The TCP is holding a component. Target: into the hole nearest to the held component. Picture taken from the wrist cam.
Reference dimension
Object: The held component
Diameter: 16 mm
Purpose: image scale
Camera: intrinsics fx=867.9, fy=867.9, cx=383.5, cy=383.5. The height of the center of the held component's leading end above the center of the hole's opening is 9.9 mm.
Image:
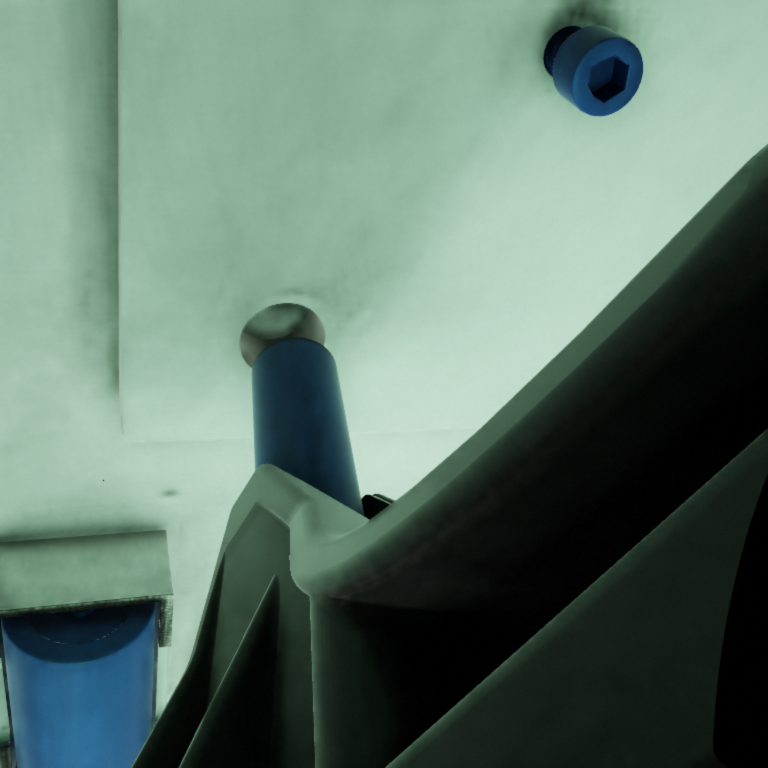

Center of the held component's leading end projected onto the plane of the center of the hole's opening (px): (284, 343)
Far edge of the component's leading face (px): (305, 405)
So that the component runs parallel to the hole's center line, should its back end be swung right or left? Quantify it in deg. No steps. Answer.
6.8° right
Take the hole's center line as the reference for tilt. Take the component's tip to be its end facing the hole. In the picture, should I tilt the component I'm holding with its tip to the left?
Yes
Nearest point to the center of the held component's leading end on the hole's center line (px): (292, 369)
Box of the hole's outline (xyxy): [240, 303, 324, 375]
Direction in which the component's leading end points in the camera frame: [-0.14, -0.56, 0.82]
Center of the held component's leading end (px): (294, 372)
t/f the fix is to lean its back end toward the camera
false
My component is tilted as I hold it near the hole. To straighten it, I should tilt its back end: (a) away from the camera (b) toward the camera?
a
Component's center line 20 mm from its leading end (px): (301, 437)
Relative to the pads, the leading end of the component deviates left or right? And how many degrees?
1.3° right
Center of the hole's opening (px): (283, 341)
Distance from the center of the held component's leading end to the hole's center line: 1 mm
